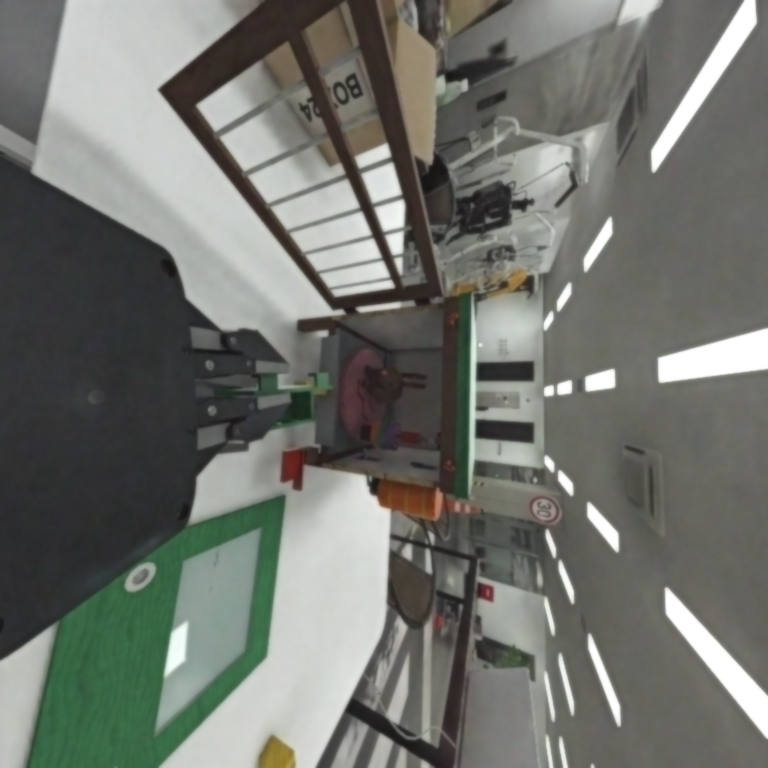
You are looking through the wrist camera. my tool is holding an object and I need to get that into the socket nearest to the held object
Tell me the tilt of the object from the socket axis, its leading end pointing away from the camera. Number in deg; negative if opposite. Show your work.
If it were straight, the object would be seen about 40° from end-on
It's seen about 30° from end-on
Its tail end leans 40 - 30 = 10° towards the camera, so its leading end points away from the camera
Answer: 10

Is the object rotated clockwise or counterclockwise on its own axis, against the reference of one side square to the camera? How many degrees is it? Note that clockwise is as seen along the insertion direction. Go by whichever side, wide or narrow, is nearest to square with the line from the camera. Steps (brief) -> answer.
Across its leading end, its midline runs from (257, 387) to (259, 425)
Square to the camera, that would run from (260, 387) to (255, 425)
So it's rolled about 11° counterclockwise
Answer: Counterclockwise, 11°

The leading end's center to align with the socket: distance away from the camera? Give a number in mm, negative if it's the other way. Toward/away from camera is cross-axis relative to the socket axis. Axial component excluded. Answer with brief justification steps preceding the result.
Leading end at (258, 406), socket at (196, 404)
Gap along the axis ≈ 27.8 mm
Pushed straight in, it lands at (234, 405)
Its miss has a component of 37.5 px away from the camera
Scale that way ≈ 1.24 px/mm
Offset = 37.5 / 1.24 = 30.2 mm
Answer: -30.2

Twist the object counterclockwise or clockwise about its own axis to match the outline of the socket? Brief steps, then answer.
Across its leading end, its midline runs from (257, 387) to (259, 425)
Matched to the socket, that would run from (260, 388) to (255, 425)
So it's rolled about 11° counterclockwise
Answer: Clockwise
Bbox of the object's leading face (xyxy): [213, 385, 292, 433]
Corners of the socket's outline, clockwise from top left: (142, 371), (242, 387), (236, 429), (130, 430)
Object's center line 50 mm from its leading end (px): (297, 409)
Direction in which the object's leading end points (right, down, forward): [-0.83, 0.01, 0.55]
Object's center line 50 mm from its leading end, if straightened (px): (306, 409)
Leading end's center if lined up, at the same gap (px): (221, 406)
